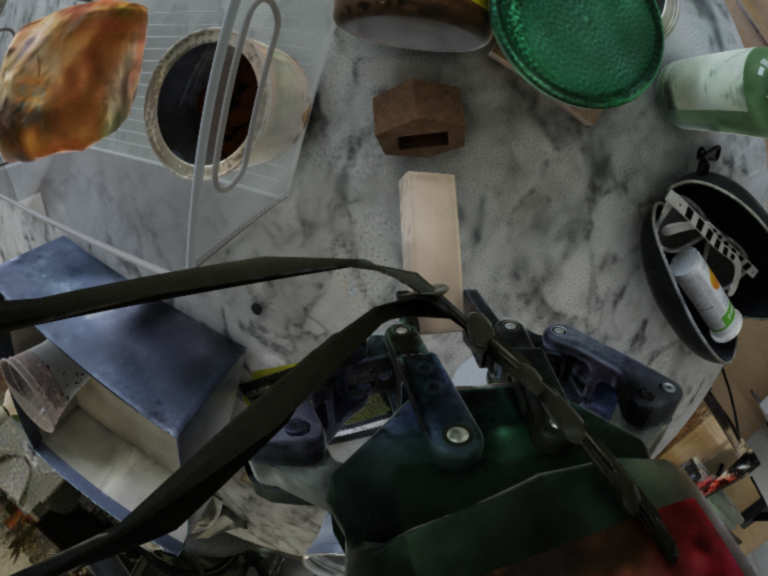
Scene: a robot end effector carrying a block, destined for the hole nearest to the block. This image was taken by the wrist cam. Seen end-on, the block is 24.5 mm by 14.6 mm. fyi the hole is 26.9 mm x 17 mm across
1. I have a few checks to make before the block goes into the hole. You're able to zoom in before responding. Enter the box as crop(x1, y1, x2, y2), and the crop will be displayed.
crop(230, 40, 540, 350)
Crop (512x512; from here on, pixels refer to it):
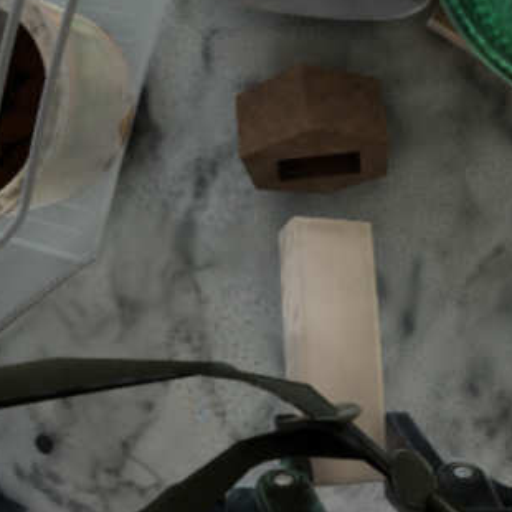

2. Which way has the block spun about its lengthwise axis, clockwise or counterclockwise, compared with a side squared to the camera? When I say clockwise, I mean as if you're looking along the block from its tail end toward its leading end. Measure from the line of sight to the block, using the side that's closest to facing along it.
Clockwise

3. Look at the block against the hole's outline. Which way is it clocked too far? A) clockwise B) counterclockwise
A

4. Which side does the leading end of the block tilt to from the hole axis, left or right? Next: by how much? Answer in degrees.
Right, 1.2°

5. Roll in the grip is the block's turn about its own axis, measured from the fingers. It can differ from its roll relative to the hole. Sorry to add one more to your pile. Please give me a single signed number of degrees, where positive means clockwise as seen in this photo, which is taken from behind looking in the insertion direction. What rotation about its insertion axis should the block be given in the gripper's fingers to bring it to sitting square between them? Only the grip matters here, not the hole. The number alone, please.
-13.0

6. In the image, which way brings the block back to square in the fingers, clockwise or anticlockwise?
anticlockwise

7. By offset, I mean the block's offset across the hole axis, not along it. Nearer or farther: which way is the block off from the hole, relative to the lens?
Nearer

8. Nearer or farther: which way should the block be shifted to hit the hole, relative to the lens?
Farther
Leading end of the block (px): (324, 227)
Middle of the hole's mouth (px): (318, 166)
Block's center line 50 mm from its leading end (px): (334, 393)
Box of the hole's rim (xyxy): [271, 151, 361, 181]
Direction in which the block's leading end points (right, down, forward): [-0.04, -1.00, 0.04]
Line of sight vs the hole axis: 65.9°

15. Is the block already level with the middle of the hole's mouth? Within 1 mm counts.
No
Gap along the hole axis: 21.3 mm
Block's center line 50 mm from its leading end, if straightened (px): (338, 393)
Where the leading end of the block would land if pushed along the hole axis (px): (317, 163)
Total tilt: 1.6°
